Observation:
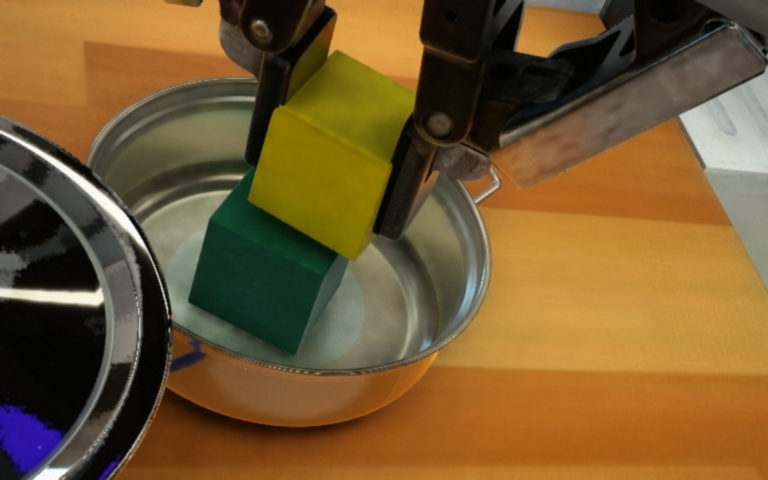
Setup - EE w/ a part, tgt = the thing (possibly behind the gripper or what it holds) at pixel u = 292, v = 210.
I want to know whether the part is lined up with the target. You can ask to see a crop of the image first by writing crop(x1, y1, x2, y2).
crop(160, 40, 520, 400)
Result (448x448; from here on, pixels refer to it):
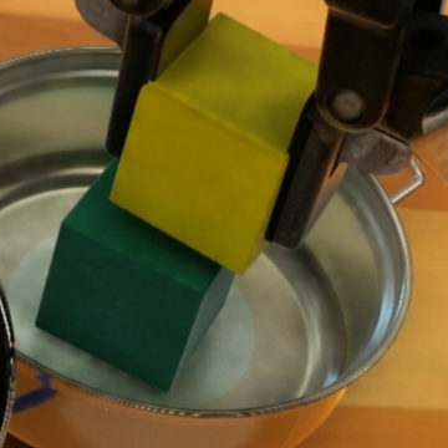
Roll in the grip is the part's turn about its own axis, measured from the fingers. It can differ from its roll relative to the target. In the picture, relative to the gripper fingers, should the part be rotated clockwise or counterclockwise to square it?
It should be rotated counterclockwise.
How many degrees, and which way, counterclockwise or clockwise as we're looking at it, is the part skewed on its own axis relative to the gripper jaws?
3 degrees clockwise
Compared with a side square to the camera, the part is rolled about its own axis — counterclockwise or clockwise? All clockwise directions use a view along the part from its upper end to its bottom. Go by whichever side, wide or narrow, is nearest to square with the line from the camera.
clockwise
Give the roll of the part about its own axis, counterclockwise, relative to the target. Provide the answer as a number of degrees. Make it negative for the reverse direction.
-6
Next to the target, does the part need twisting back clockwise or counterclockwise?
counterclockwise
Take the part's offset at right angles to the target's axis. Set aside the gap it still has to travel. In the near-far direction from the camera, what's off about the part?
It's too far from the camera.
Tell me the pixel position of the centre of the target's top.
(164, 212)
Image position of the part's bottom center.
(210, 200)
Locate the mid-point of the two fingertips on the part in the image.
(216, 174)
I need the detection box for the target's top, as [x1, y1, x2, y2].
[59, 138, 263, 293]
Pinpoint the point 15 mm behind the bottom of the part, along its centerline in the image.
(230, 141)
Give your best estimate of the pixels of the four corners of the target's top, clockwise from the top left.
(127, 138), (263, 204), (205, 293), (59, 221)
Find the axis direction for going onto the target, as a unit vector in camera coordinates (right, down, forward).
[-0.28, 0.69, 0.66]
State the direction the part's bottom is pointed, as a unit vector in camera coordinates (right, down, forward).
[-0.28, 0.70, 0.66]
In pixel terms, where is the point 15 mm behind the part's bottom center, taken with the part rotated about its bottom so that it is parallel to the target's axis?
(231, 141)
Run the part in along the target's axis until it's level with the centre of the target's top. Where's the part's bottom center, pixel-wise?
(205, 213)
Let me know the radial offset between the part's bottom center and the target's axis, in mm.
8
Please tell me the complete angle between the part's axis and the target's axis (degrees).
0
